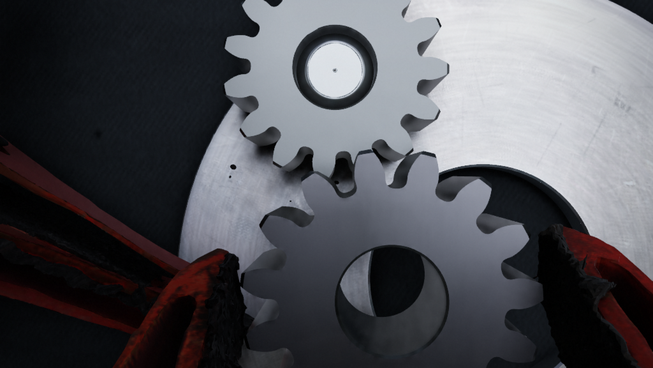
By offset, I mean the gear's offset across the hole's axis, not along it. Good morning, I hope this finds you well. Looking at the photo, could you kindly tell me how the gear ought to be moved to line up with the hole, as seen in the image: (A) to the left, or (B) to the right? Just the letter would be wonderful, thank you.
B
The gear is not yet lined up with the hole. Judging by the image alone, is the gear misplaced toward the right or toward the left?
Toward the left
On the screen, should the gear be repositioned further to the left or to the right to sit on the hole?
It should be repositioned further to the right.
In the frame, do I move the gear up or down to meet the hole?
down
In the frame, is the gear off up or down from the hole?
up
